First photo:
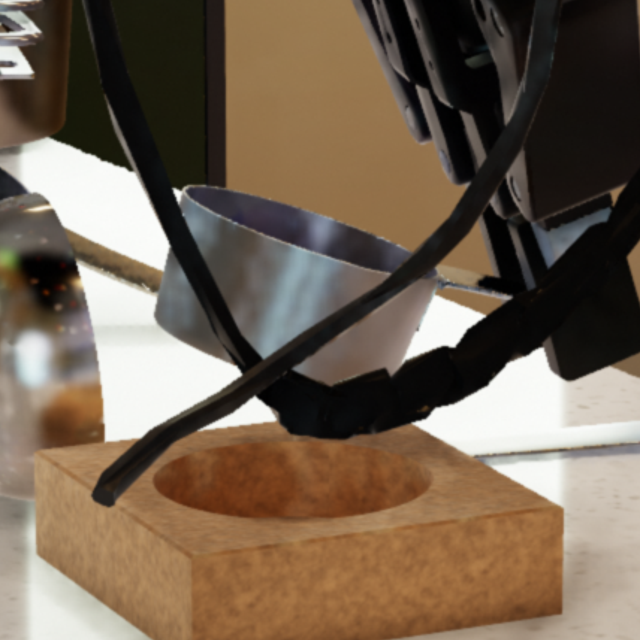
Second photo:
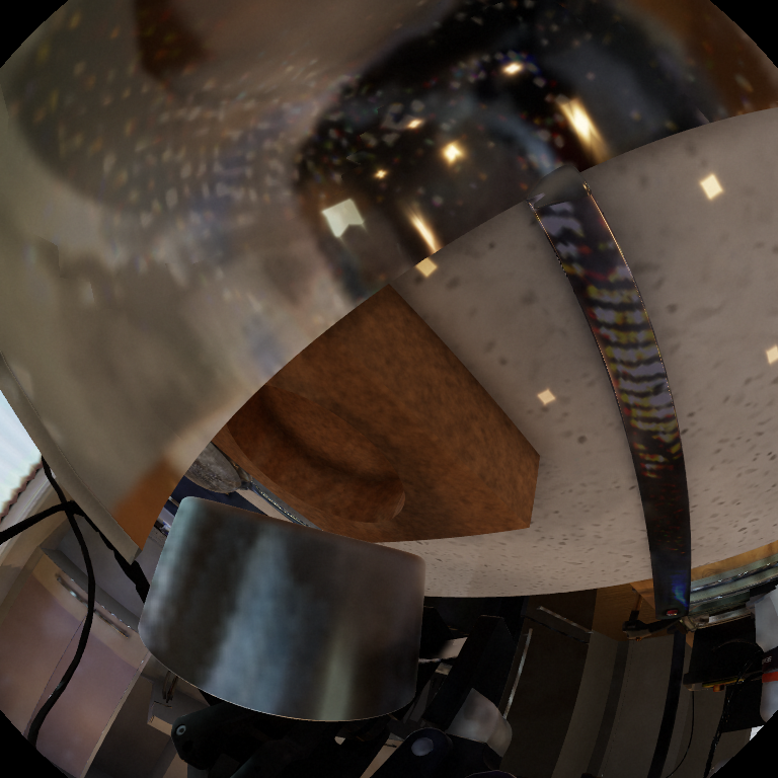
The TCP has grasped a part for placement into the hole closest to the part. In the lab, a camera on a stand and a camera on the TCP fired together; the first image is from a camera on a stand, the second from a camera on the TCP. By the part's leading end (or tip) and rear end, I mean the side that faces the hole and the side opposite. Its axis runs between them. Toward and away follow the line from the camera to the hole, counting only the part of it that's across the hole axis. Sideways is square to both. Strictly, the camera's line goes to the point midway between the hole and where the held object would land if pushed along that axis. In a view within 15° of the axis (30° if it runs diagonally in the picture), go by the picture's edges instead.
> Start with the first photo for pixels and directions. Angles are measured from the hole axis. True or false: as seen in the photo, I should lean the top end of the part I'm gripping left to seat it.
True
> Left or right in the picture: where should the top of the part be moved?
Left
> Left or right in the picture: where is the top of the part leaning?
Right
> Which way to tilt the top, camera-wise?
Toward the camera.
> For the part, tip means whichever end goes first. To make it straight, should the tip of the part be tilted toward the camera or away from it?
The tip should be tilted 5° away from the camera.
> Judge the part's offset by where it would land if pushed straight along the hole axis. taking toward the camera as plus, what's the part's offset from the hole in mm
-16.5 mm
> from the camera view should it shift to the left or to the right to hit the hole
to the right
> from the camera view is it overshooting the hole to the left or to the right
to the left
